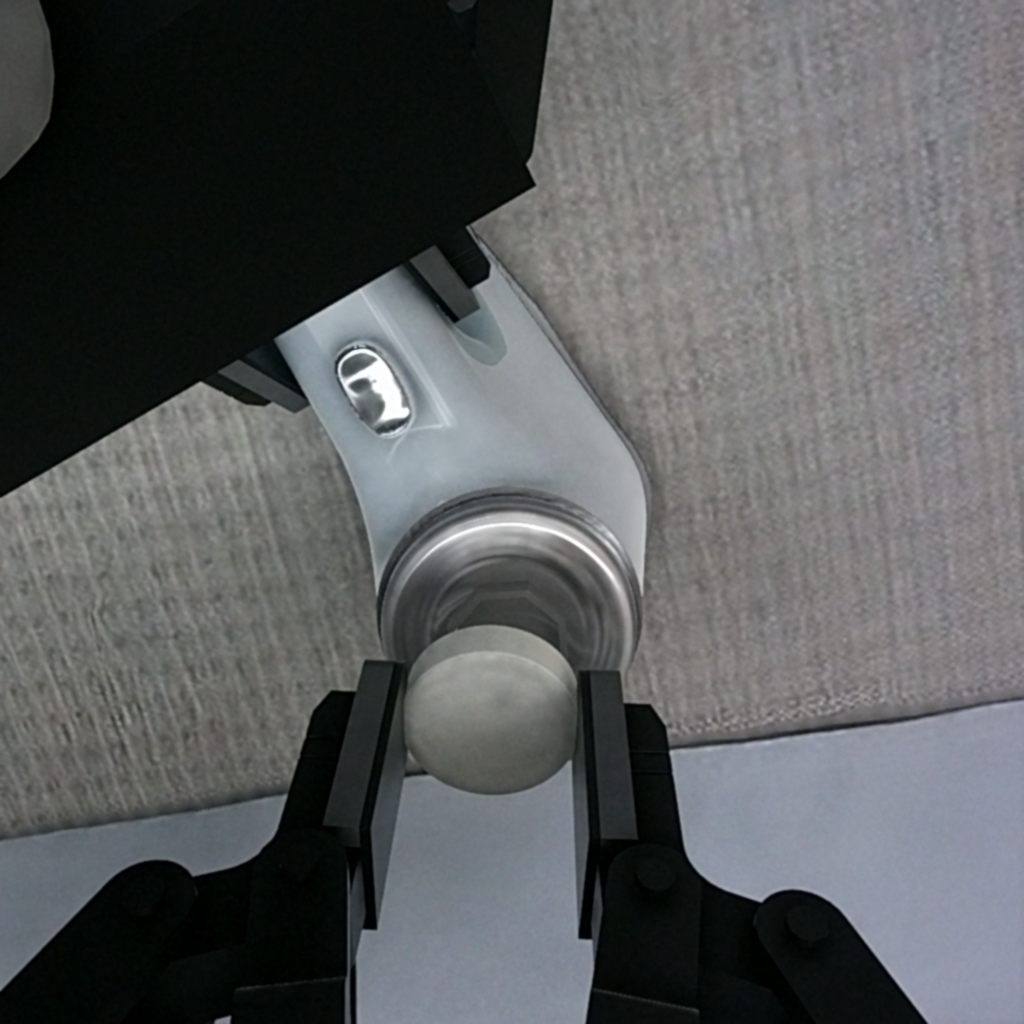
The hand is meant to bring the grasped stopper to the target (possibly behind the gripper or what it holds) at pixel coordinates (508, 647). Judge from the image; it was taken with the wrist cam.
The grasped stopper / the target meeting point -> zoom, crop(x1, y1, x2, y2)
crop(330, 480, 670, 820)
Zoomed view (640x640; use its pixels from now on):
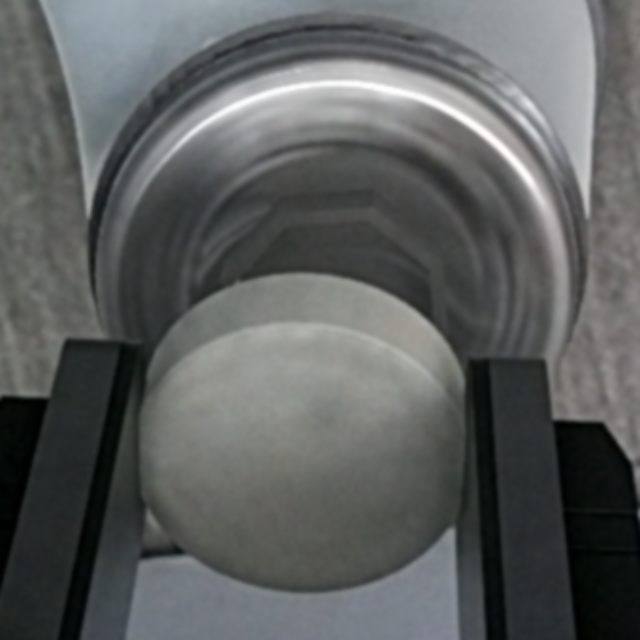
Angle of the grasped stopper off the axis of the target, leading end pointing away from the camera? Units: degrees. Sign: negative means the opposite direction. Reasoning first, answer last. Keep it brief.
If it were straight, the grasped stopper would be seen about 26° from end-on
It's seen about 37° from end-on
Its rear end leans 37 - 26 = 11° away from the camera, so its leading end points toward the camera
=> -11
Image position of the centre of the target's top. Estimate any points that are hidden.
(335, 314)
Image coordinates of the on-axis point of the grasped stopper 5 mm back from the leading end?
(303, 444)
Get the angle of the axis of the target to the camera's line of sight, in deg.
23°
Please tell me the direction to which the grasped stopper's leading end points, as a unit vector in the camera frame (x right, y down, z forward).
[0.03, -0.45, 0.89]
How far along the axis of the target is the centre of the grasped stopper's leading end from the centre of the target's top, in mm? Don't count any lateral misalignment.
22.5 mm
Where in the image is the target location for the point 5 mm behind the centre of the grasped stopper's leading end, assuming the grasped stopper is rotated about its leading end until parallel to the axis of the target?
(304, 434)
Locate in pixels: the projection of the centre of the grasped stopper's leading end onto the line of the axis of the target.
(332, 410)
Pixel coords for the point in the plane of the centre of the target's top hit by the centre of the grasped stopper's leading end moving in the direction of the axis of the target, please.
(311, 314)
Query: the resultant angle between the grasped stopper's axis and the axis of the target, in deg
11°
